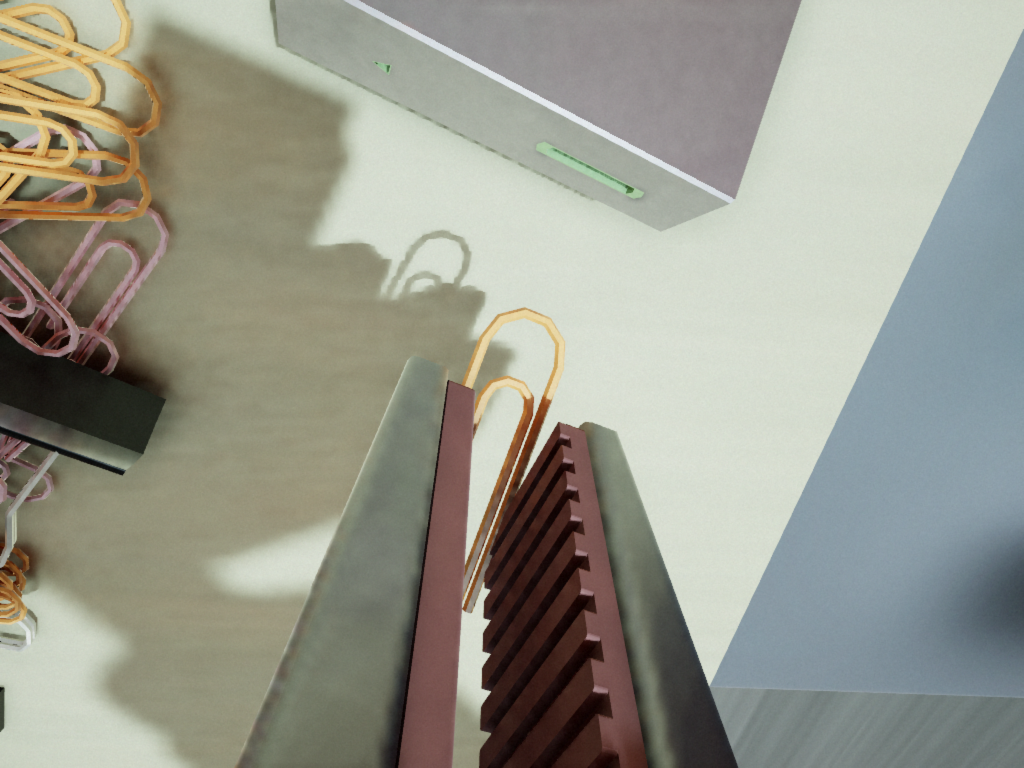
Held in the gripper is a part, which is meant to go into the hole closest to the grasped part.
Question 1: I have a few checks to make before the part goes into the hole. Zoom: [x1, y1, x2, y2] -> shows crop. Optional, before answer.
[310, 30, 860, 580]
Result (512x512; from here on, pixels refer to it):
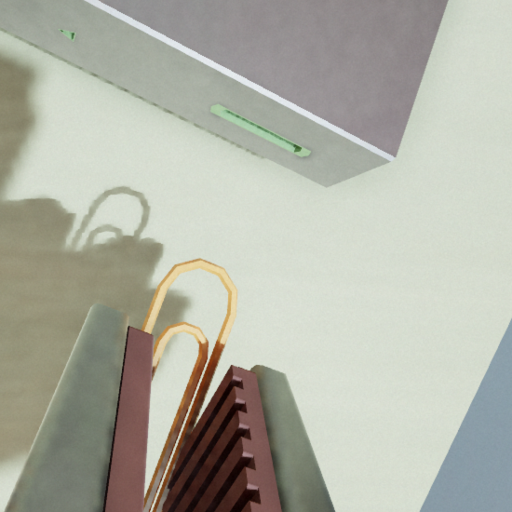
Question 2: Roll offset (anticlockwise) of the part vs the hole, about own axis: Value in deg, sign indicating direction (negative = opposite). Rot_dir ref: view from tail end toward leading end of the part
4
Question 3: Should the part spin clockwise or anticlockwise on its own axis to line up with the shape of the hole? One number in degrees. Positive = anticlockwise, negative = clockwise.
-4
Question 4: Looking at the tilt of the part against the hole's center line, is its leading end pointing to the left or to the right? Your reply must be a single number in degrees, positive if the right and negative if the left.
1
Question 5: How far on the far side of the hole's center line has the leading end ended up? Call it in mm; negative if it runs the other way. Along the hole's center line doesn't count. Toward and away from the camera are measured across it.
-1.6
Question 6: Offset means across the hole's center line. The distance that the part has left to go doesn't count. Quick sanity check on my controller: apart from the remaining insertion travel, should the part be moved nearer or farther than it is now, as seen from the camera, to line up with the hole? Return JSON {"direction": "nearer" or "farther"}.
{"direction": "farther"}
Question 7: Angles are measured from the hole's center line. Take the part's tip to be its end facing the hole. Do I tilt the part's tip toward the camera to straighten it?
No.
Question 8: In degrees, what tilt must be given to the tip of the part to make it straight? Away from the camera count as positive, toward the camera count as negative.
+5°
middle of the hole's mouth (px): (261, 131)
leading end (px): (212, 262)
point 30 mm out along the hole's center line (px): (181, 354)
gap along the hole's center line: 18.3 mm
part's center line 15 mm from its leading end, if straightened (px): (170, 379)
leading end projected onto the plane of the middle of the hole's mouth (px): (261, 125)
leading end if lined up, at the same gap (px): (213, 266)
